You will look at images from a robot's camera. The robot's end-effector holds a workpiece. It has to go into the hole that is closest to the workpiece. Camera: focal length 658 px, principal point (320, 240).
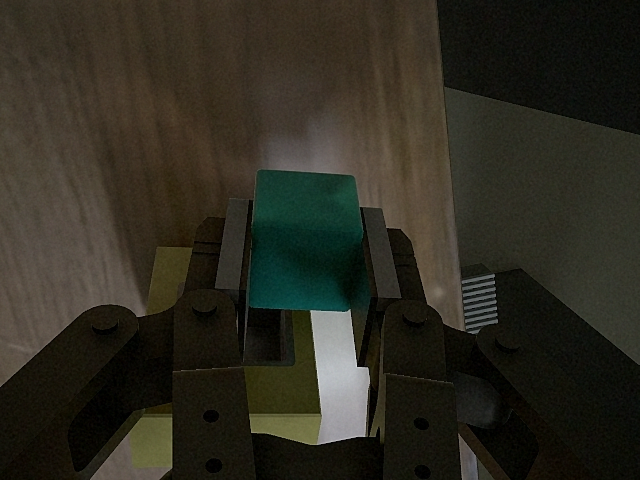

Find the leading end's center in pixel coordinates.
(298, 279)

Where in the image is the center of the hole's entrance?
(233, 321)

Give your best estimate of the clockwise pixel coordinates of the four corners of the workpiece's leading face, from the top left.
(252, 247), (343, 252), (350, 314), (247, 309)

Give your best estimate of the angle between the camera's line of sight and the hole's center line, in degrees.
45°

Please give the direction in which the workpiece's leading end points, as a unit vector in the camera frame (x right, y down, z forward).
[-0.10, 0.79, 0.60]

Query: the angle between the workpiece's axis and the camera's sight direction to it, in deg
50°

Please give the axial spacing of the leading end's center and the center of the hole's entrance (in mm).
11.2 mm

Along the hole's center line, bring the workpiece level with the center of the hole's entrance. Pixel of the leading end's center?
(295, 309)

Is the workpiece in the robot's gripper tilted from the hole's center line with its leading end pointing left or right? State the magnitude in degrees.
Right, 1°

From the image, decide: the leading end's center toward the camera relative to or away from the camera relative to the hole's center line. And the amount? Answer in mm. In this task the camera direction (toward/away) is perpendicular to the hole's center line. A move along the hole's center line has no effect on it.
Away, 6.8 mm

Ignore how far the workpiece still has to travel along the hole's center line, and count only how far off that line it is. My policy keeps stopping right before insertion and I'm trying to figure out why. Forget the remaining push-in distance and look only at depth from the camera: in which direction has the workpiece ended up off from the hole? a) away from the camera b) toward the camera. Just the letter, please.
a

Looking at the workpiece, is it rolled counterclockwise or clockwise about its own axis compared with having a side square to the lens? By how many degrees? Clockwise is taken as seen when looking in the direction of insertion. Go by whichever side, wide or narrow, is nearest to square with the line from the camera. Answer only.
Counterclockwise, 4°

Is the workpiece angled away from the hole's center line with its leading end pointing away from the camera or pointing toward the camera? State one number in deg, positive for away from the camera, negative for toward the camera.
-1

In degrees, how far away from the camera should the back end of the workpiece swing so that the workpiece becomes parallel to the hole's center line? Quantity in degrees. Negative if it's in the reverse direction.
-1
